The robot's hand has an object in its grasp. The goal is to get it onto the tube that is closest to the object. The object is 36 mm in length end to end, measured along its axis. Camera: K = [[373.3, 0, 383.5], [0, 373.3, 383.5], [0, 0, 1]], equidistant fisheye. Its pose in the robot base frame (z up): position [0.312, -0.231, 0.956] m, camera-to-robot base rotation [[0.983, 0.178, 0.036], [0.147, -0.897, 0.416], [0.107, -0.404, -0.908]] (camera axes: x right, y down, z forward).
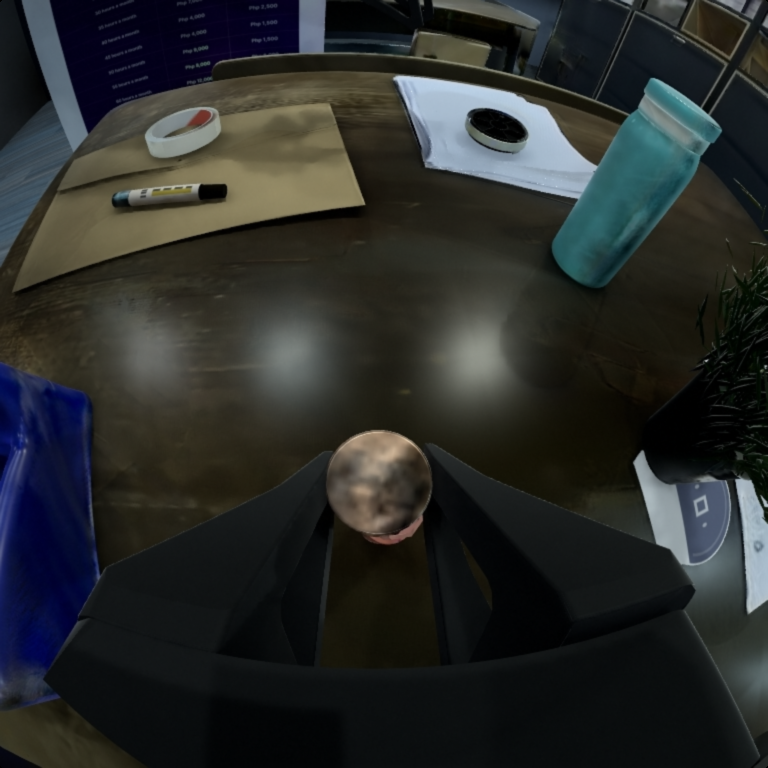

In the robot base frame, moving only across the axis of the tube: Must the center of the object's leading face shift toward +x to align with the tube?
yes
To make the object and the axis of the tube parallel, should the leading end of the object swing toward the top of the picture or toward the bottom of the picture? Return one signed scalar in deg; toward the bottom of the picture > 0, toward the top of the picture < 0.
-0.2
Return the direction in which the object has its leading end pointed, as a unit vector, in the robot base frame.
[0.09, 0.01, -1.00]
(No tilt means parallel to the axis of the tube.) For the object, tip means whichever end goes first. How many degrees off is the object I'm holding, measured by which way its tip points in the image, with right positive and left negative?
5.0°
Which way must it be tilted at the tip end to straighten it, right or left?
left
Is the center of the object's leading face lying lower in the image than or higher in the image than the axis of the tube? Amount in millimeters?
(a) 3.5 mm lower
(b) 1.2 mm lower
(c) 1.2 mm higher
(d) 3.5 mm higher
d
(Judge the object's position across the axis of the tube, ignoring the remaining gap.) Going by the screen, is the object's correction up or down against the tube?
The correction is down on the screen.
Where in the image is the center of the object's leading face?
(378, 498)
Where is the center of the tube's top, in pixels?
(397, 514)
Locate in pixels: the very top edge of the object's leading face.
(378, 460)
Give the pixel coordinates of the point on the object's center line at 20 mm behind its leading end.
(378, 490)
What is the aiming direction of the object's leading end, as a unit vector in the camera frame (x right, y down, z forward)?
[-0.02, 0.41, 0.91]
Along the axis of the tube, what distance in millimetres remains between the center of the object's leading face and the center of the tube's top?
Unclear from nearly end-on: roughly 19 to 35 mm. A side view would help.
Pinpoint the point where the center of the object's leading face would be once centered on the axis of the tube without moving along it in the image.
(408, 508)
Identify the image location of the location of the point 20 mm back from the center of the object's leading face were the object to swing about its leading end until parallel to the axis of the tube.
(384, 490)
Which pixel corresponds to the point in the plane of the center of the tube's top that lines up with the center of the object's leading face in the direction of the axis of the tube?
(372, 505)
